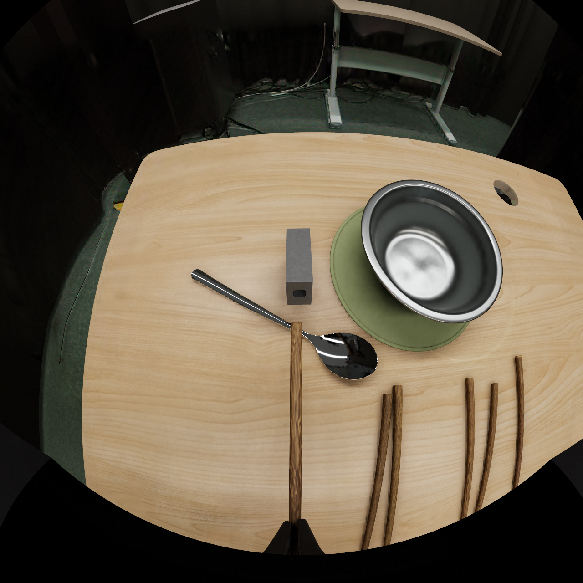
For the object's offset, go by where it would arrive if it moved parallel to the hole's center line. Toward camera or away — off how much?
4.0 mm toward the camera.
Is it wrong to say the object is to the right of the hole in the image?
Yes
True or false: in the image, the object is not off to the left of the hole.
False
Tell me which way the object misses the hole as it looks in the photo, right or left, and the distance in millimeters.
Left, 2.2 millimeters
